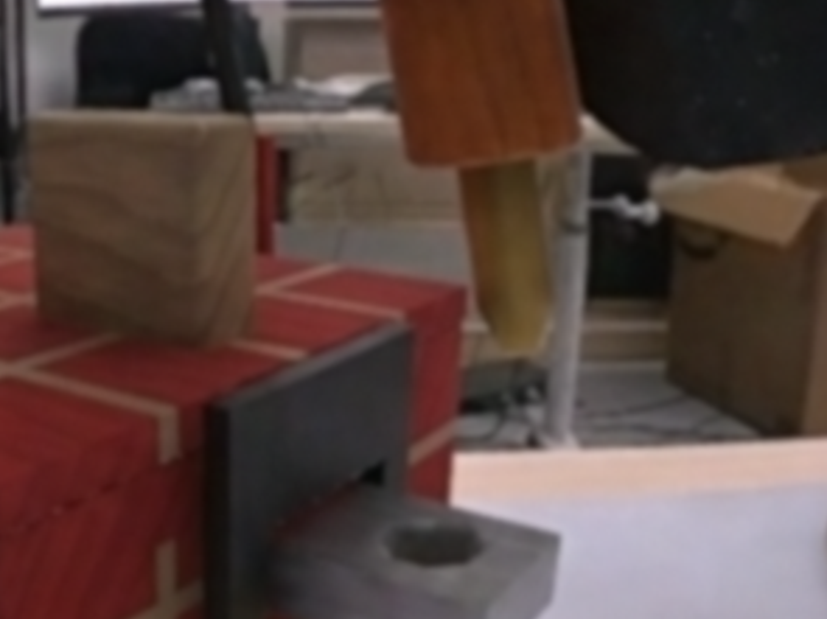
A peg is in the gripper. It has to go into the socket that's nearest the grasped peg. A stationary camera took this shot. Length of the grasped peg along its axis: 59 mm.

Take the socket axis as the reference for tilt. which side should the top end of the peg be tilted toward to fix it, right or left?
right
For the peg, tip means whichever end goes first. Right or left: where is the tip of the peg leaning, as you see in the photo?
right
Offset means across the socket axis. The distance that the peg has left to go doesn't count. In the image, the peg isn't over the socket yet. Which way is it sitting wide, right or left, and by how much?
Right, 6.1 mm
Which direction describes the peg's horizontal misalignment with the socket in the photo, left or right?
Right
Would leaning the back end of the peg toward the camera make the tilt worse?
No
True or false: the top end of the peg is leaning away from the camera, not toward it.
True
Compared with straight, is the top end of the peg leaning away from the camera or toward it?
Away
